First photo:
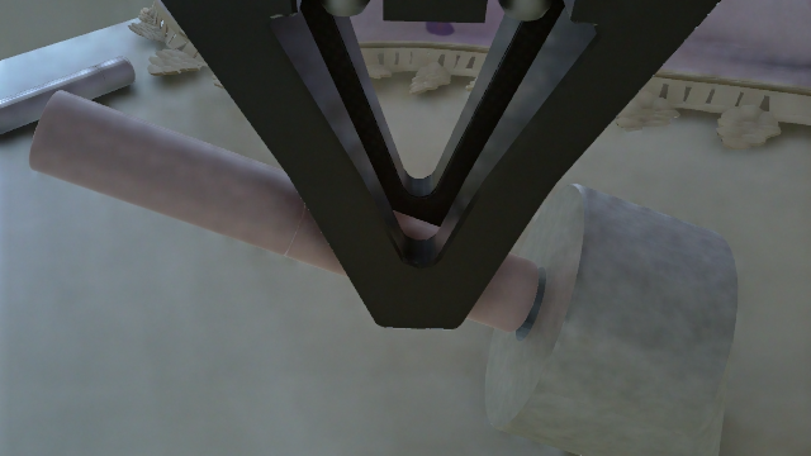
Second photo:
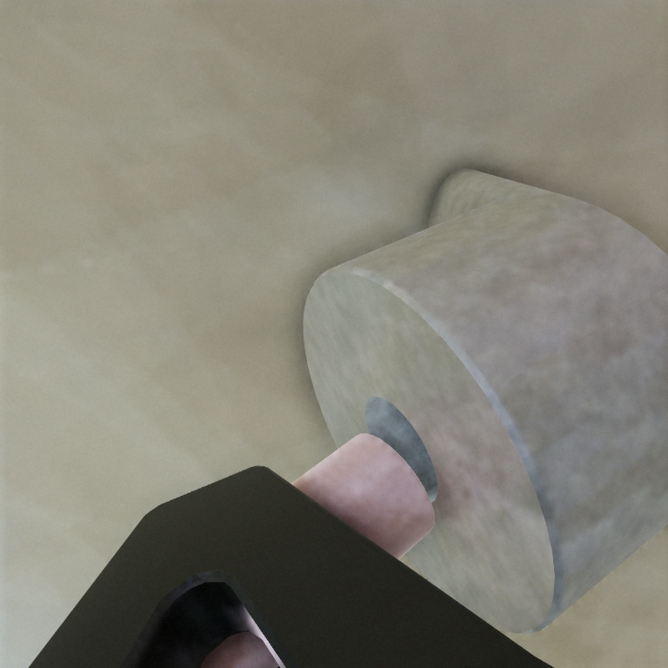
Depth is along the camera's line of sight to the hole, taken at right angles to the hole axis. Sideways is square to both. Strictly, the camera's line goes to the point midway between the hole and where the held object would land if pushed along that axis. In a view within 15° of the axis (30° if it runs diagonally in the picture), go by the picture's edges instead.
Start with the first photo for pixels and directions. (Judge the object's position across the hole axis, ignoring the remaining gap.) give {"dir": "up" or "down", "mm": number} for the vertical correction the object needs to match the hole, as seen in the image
{"dir": "down", "mm": 0.6}

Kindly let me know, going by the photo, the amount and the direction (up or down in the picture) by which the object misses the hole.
Up, 0.6 mm

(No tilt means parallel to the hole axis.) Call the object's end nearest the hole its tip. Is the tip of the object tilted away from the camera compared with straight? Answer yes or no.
yes

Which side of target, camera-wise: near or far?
Near.
